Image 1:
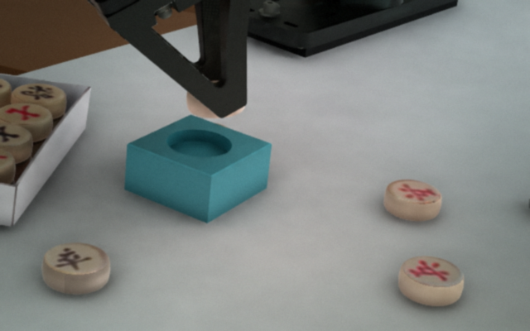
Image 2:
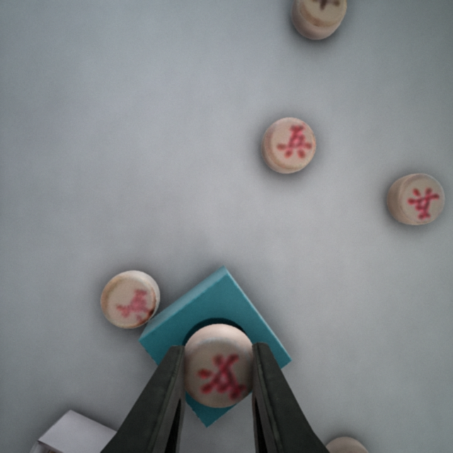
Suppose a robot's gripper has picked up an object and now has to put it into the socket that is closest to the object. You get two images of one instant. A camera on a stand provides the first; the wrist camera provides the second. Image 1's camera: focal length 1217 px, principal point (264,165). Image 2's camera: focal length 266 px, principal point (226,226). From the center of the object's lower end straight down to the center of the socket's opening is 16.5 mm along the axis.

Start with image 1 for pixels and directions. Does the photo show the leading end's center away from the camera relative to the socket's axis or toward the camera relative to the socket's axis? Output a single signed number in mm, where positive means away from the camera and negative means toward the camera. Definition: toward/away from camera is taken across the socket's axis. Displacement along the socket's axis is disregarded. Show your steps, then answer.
Image 1: leading end at (216,109), socket at (199,142)
Image 2: leading end at (219,356), socket at (216,352)
Let g be the gap along the axis, d the offset away from image 1's camera, and s the offset to the right in image 1
s ≈ 6.4 mm
In image 1 it looks 15.8 mm out along the axis: 0.91 g + 0.41 d = 15.8
In image 2 it looks 1.0 mm across the axis (right is positive): -0.9 d + 0.43 s = 1.0
Solving: g = 16.5 mm, d = 1.9 mm
Answer: 1.9

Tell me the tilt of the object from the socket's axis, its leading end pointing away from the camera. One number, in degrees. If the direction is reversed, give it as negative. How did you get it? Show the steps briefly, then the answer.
If it were straight, the object would be seen about 67° from end-on
It's seen about 70° from end-on
Its tail end leans 70 - 67 = 3° away from the camera, so its leading end points toward the camera
Answer: -3

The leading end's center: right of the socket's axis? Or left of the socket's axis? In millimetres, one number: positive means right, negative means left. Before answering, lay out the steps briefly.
Leading end at (216,109), socket at (199,142)
Gap along the axis ≈ 16.5 mm
Pushed straight in, it lands at (213,142)
Its miss has a component of 13.9 px right
Scale that way ≈ 2.18 px/mm
Offset = 13.9 / 2.18 = 6.4 mm
Answer: 6.4
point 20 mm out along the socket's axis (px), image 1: (202,102)
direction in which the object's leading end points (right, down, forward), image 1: [0.01, 0.92, 0.39]
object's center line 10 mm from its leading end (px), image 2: (218,373)
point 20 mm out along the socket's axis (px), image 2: (218,379)
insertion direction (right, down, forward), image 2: [-0.08, -0.01, 1.00]
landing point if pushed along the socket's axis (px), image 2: (217,337)

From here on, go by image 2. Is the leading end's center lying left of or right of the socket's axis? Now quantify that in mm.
1.1 mm right
